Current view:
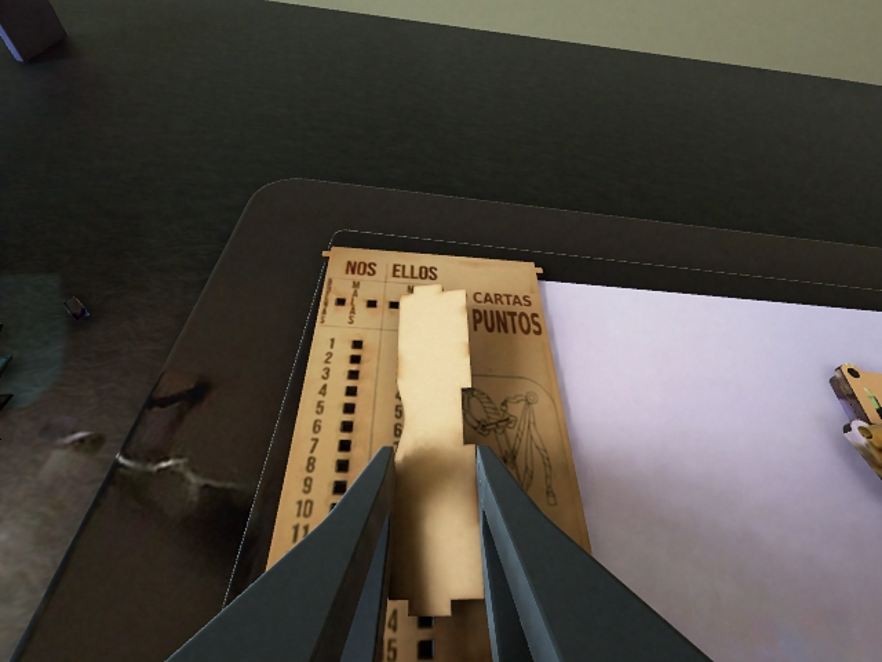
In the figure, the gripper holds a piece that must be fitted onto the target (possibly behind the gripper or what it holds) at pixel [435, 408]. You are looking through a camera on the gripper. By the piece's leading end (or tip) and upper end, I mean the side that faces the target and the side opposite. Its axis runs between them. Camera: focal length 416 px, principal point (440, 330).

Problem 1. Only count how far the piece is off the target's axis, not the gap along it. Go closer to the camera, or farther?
Farther.
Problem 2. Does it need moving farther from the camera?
Yes.
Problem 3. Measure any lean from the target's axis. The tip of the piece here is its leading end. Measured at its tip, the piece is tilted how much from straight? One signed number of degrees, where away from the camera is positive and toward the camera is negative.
+8°
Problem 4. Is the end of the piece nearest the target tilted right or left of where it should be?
right
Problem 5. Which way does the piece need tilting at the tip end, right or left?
Left
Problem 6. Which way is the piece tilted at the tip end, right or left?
Right
